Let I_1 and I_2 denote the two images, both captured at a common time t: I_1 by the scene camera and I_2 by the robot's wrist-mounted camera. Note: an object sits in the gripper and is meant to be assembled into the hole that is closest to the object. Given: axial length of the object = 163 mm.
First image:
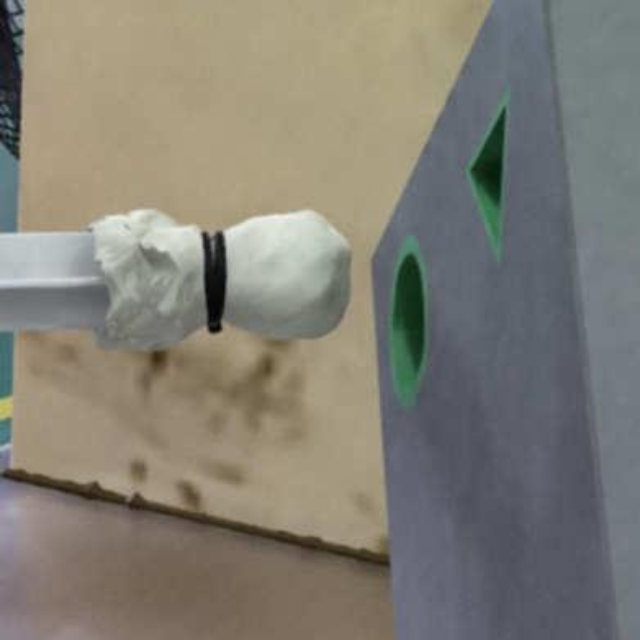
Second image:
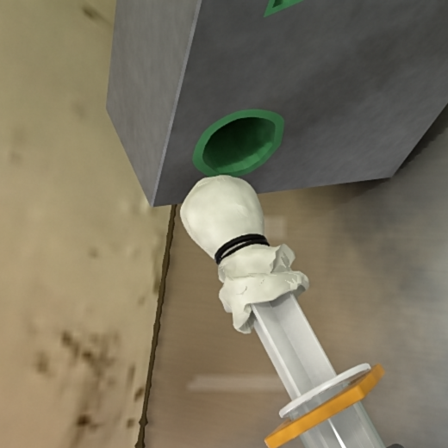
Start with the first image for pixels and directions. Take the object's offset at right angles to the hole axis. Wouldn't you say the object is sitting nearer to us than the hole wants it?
No
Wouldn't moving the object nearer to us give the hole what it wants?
Yes
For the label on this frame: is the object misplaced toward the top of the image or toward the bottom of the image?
Top
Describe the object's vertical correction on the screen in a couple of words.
Move it down
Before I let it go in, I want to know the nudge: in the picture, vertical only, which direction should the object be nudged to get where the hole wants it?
Down
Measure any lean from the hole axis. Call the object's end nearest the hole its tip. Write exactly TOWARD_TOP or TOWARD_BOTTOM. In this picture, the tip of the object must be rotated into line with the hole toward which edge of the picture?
TOWARD_BOTTOM
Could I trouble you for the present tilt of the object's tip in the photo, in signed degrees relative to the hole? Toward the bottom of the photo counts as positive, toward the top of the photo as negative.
-3°
